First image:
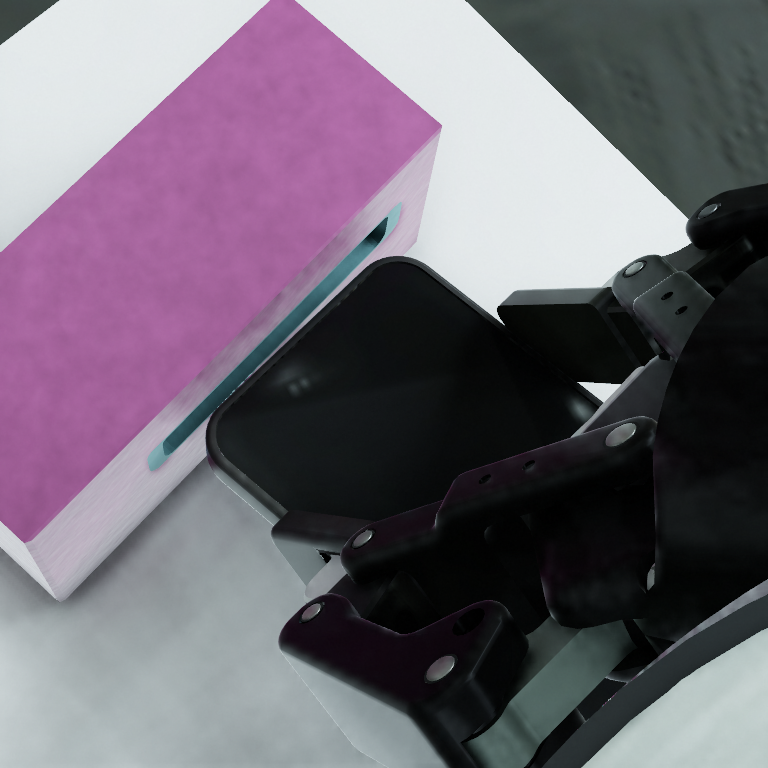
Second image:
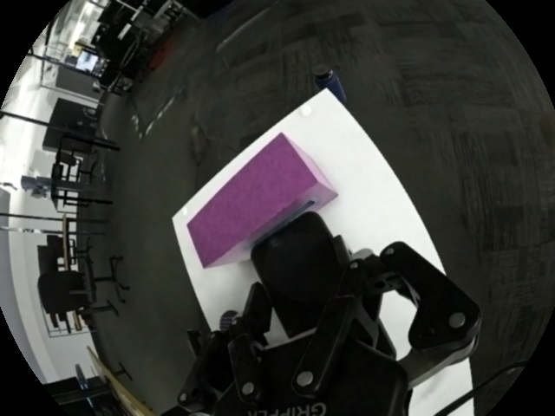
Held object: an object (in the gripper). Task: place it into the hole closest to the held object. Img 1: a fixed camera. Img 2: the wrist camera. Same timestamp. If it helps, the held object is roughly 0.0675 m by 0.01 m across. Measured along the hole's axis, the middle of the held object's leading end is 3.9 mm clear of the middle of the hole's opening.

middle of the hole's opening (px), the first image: (277, 336)
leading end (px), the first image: (292, 343)
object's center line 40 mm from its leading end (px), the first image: (430, 456)
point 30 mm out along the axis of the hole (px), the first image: (378, 425)
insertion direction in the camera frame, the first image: [-0.74, -0.65, 0.15]
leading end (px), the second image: (280, 230)
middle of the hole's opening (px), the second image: (278, 226)
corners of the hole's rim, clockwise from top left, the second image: (244, 248), (310, 200), (316, 202), (253, 247)
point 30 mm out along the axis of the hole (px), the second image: (296, 258)
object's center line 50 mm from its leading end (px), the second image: (309, 285)
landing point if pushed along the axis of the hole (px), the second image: (278, 226)
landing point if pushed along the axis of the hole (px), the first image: (279, 331)
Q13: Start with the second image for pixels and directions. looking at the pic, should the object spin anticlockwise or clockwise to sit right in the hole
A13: anticlockwise
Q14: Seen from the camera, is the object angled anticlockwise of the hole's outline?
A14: No
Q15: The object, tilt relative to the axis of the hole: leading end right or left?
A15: right
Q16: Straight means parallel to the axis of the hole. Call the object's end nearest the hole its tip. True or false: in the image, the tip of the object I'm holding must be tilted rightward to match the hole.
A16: False
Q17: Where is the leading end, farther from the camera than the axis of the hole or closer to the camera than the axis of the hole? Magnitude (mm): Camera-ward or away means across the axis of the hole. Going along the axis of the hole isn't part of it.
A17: closer, 2 mm
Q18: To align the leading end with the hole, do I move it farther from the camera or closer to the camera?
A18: farther
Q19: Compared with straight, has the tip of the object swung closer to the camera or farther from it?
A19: farther
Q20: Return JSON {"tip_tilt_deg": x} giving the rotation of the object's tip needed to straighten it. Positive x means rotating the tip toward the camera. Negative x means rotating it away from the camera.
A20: {"tip_tilt_deg": 6}
